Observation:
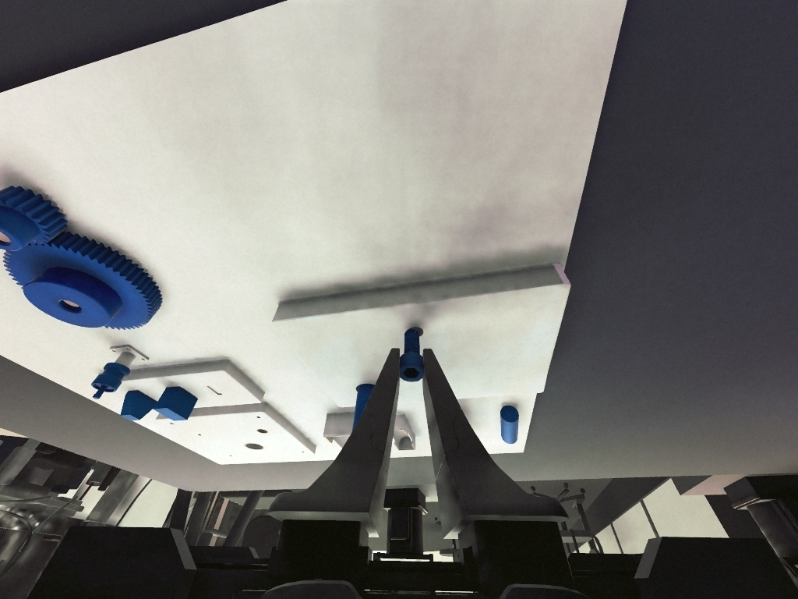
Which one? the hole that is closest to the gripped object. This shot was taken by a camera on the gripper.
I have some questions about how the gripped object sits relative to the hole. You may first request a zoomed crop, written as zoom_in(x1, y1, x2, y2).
zoom_in(350, 320, 450, 420)
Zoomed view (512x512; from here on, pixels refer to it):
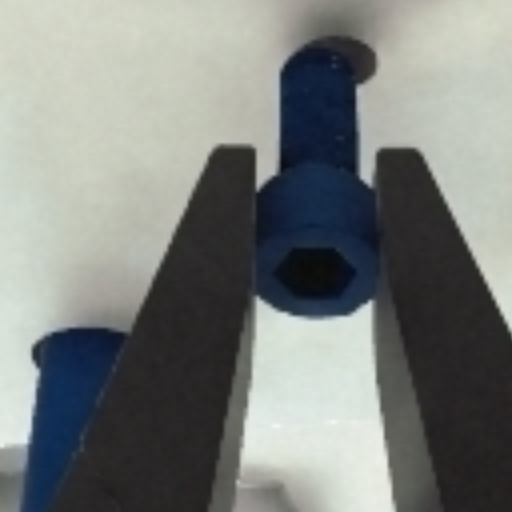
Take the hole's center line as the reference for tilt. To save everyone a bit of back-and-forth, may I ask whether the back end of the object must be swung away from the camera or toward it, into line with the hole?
Away
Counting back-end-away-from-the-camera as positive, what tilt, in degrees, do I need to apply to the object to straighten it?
12 degrees
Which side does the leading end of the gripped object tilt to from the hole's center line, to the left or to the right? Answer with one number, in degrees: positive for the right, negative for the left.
0
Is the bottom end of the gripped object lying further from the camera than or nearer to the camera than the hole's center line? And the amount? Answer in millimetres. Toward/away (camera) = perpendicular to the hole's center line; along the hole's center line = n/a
0.4 mm nearer
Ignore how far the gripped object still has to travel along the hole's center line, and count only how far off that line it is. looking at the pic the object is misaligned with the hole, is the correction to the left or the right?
to the right
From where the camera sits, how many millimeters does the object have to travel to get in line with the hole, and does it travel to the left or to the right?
1.9 mm, to the right
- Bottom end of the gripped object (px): [317, 72]
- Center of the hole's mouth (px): [335, 64]
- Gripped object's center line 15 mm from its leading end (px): [316, 172]
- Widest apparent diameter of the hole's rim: 84 px
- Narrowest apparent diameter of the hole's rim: 53 px
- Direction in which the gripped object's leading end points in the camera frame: [0.04, -0.56, 0.83]
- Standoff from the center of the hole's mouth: 1.5 mm
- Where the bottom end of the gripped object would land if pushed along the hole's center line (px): [317, 61]
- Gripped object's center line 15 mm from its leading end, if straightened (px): [317, 193]
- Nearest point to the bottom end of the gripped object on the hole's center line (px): [335, 75]
